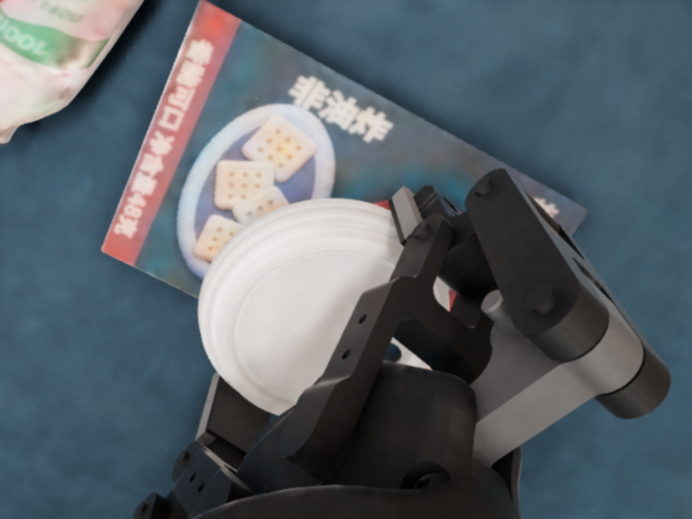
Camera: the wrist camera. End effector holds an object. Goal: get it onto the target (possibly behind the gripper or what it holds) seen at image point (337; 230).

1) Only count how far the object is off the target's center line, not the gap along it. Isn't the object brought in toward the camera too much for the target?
No
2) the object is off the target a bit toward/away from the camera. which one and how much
away, 24 mm
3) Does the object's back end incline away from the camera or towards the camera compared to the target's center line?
away
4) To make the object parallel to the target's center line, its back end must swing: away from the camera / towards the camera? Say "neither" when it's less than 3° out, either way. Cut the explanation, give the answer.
towards
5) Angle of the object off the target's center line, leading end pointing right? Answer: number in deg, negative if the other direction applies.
-13
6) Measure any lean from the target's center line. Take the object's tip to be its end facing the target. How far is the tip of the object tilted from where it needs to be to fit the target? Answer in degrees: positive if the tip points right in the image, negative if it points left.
-13°
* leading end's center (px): [326, 312]
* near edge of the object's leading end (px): [358, 200]
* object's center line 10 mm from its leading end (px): [329, 330]
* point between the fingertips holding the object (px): [325, 295]
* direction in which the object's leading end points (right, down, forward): [-0.14, -0.50, 0.85]
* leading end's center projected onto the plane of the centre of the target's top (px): [330, 293]
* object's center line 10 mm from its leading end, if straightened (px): [323, 323]
